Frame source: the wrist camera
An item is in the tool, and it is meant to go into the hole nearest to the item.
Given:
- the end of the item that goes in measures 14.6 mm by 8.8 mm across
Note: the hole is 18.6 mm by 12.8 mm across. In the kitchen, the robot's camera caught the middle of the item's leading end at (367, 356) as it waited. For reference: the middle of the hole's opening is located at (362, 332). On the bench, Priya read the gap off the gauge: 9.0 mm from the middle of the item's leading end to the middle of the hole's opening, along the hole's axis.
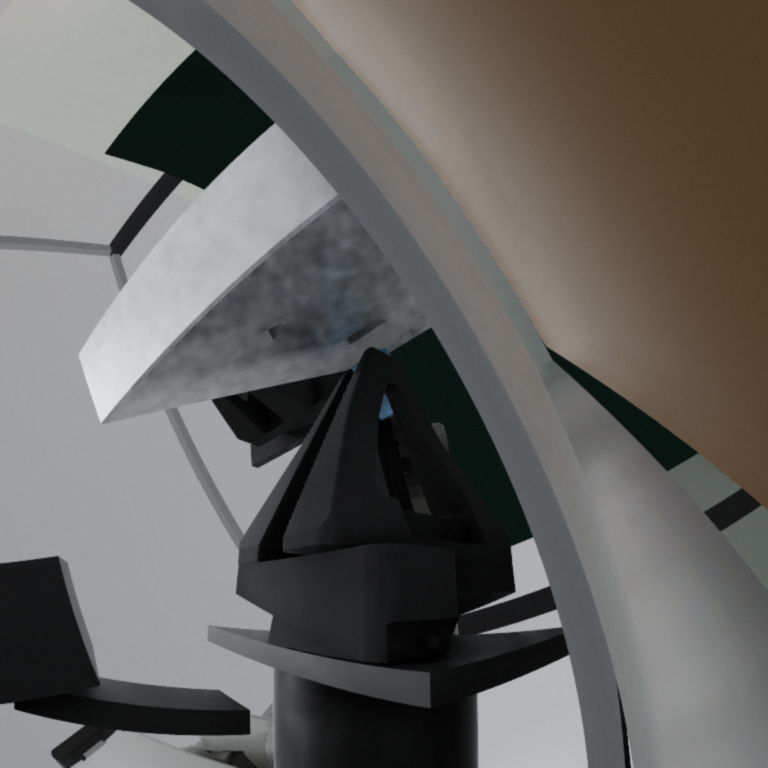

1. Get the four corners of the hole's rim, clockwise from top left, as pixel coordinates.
(335, 345), (375, 319), (387, 320), (350, 344)

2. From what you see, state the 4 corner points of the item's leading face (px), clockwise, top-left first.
(349, 367), (369, 351), (385, 345), (365, 361)

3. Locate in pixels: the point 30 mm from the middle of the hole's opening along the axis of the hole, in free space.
(400, 402)

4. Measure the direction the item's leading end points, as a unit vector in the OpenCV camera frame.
[-0.48, -0.87, 0.08]

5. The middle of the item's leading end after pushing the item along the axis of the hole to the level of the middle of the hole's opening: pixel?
(356, 336)

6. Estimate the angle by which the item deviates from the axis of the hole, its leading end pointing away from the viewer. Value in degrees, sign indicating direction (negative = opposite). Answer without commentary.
1

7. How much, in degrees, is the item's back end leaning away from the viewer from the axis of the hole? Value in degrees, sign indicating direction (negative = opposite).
-1

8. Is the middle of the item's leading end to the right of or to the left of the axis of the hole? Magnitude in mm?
Left, 3 mm

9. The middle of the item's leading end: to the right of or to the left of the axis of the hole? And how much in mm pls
Left, 3 mm

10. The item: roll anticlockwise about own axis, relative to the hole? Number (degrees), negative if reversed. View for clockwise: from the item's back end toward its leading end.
27
